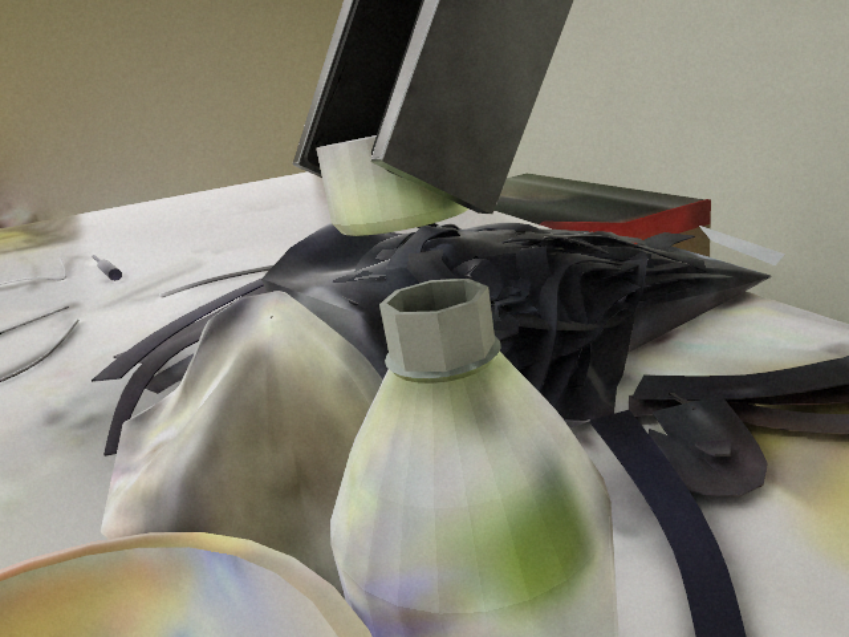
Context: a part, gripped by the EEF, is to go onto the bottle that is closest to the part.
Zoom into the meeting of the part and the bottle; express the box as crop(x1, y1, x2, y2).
crop(310, 130, 550, 370)
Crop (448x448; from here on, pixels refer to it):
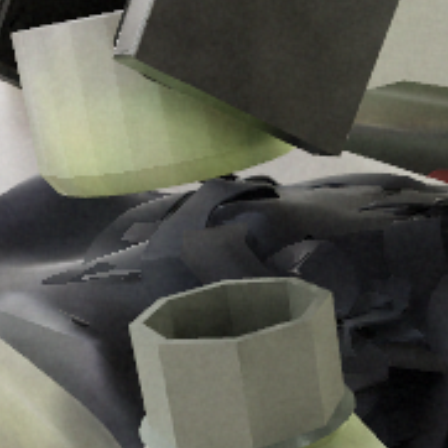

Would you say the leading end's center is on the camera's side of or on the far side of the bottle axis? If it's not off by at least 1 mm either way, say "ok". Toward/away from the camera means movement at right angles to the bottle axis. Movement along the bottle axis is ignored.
camera's side

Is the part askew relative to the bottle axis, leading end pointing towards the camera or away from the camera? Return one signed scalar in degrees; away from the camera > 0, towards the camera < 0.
-2

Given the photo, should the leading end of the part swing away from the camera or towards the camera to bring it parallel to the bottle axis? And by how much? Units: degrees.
2° away

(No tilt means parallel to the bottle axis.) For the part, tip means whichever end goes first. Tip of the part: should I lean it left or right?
Left.

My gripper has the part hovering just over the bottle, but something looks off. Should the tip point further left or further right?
Further left.

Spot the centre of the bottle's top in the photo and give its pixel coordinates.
(230, 308)

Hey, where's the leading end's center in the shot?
(177, 165)

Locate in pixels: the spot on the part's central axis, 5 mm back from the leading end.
(167, 118)

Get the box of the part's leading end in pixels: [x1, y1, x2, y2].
[49, 135, 306, 199]

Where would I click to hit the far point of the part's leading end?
(176, 147)

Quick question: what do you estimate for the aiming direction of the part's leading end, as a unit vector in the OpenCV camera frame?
[0.18, 0.93, 0.32]

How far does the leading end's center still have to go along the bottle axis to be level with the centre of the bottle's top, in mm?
17.8 mm

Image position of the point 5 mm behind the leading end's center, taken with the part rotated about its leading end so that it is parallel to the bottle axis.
(169, 118)

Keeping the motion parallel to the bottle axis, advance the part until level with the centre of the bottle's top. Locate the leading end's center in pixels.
(203, 320)

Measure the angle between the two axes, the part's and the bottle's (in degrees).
3

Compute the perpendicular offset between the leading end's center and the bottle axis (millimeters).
4.5
